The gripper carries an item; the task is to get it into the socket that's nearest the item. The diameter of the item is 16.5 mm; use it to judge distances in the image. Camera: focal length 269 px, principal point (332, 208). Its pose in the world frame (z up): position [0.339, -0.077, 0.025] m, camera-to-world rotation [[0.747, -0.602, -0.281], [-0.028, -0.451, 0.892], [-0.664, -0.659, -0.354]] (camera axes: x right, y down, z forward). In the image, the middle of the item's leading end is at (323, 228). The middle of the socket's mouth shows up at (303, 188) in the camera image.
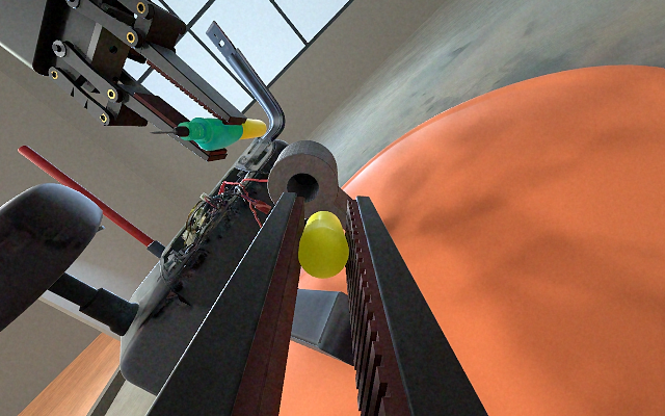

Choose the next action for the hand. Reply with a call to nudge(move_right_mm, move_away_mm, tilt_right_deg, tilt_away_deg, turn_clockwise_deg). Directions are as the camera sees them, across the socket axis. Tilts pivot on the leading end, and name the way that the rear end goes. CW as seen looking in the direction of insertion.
nudge(-13.1, -3.2, 2, 23, 0)
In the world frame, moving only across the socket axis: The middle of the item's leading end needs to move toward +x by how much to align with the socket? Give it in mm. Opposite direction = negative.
-5.9
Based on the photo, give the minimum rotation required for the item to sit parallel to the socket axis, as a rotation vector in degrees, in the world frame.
[16, 0, -16]
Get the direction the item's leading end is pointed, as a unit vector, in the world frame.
[-0.25, 0.93, -0.28]
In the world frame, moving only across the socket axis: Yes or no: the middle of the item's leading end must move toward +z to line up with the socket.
yes
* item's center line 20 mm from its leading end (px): (323, 236)
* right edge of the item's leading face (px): (341, 230)
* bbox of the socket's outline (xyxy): [286, 173, 319, 202]
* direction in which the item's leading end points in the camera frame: [-0.03, -0.08, 1.00]
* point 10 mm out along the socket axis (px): (301, 195)
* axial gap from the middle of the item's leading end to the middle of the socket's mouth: 34.8 mm
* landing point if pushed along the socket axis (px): (324, 196)
